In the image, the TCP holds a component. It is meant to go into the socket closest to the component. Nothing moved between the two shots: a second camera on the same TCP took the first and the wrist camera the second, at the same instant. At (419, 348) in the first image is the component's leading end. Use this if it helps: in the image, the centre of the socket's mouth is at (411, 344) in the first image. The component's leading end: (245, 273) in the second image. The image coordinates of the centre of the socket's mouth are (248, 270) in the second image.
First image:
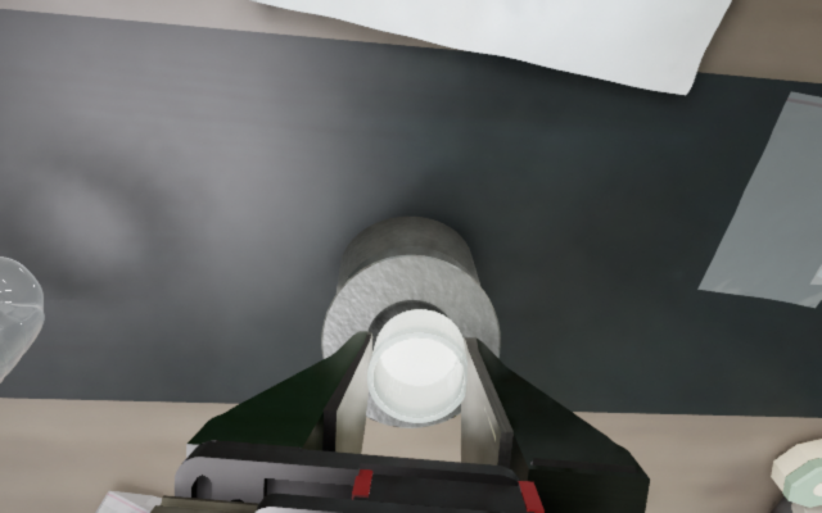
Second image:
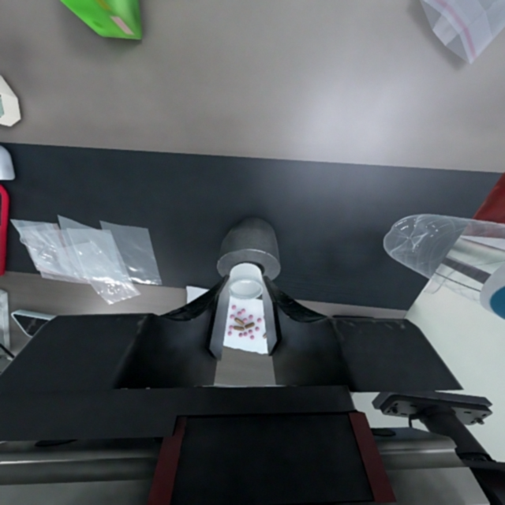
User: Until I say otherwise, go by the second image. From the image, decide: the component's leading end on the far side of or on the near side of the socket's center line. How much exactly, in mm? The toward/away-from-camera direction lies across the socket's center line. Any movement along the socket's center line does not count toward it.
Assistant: 0.2 mm to the near side
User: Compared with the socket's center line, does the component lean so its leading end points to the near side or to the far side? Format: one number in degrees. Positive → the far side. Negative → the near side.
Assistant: 8
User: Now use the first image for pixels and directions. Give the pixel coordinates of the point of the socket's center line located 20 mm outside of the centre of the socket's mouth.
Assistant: (411, 363)
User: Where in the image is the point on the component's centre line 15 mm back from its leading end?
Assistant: (418, 369)
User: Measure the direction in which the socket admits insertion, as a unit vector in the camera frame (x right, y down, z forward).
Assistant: [-0.01, -0.13, 0.99]
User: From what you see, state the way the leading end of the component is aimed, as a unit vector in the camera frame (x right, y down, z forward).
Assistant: [0.03, -0.27, 0.96]
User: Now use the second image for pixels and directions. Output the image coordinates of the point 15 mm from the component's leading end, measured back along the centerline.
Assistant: (245, 285)
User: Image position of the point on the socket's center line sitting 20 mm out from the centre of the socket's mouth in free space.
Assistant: (248, 288)
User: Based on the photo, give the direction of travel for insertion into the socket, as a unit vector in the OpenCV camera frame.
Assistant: [0.02, -0.75, 0.66]
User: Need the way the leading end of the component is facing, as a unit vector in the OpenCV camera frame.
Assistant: [-0.02, -0.65, 0.76]
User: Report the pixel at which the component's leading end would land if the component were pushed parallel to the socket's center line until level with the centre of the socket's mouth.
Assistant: (245, 270)
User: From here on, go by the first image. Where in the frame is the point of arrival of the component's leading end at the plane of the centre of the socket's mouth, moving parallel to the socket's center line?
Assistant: (419, 345)
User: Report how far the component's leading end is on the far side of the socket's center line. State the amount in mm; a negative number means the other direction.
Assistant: 0.6
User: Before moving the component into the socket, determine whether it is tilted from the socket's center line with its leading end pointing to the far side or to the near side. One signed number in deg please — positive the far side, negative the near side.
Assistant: -8
